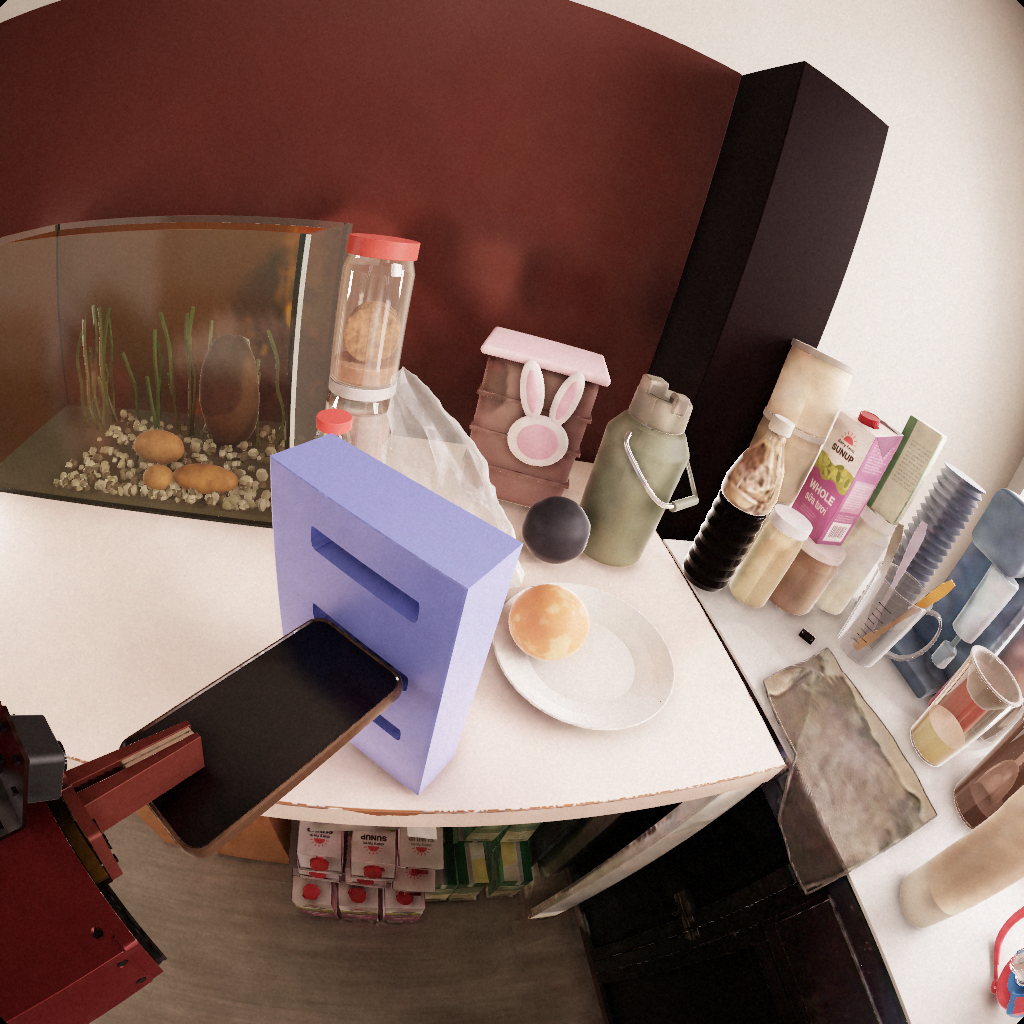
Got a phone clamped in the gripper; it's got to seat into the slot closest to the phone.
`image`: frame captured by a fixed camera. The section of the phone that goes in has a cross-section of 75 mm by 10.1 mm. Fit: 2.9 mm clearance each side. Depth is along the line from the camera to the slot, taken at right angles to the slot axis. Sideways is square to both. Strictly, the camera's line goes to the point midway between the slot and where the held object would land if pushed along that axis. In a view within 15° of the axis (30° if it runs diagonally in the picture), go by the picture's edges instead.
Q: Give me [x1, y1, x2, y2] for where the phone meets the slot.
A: [90, 500, 560, 970]
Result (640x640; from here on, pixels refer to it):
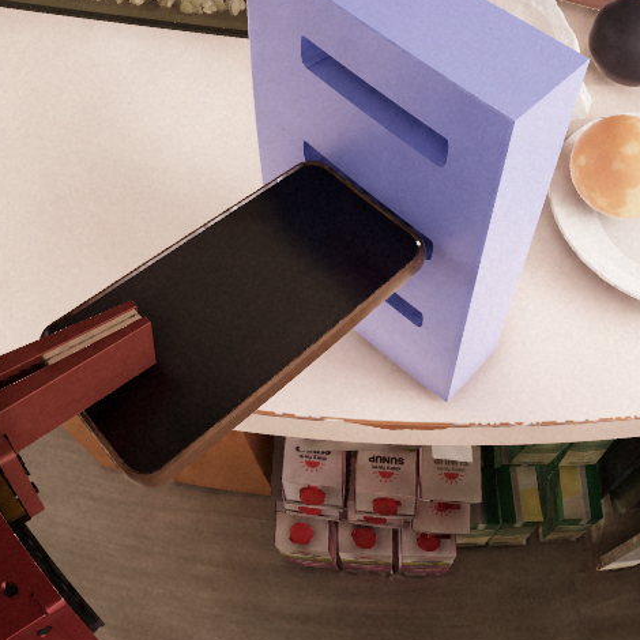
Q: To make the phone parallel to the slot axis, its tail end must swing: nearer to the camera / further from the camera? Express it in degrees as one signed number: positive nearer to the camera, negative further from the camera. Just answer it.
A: -1.0
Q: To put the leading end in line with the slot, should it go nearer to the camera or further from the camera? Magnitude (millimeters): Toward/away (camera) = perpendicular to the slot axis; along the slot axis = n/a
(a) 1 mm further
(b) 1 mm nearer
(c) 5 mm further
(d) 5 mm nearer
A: c
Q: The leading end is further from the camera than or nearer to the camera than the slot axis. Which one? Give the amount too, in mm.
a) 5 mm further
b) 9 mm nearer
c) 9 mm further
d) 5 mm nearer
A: d
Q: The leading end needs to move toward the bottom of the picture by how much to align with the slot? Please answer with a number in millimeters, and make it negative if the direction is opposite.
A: -3
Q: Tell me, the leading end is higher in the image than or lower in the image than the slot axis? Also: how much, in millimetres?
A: Lower, 3 mm
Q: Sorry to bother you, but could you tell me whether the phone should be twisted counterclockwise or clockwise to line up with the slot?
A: Clockwise
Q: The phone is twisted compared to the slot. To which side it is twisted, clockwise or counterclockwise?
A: Counterclockwise
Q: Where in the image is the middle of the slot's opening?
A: (363, 200)
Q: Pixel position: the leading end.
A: (370, 203)
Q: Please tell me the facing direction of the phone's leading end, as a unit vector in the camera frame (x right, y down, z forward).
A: [0.51, -0.35, 0.79]
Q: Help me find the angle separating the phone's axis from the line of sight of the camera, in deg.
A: 61.2°
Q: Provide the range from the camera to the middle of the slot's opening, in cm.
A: 30.7 cm
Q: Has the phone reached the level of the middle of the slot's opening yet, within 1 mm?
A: Yes
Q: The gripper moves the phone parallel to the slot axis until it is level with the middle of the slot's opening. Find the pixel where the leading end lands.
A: (371, 203)
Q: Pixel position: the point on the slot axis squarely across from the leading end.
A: (362, 200)
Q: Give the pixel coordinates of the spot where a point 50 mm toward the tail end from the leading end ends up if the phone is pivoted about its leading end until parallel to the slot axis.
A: (286, 268)
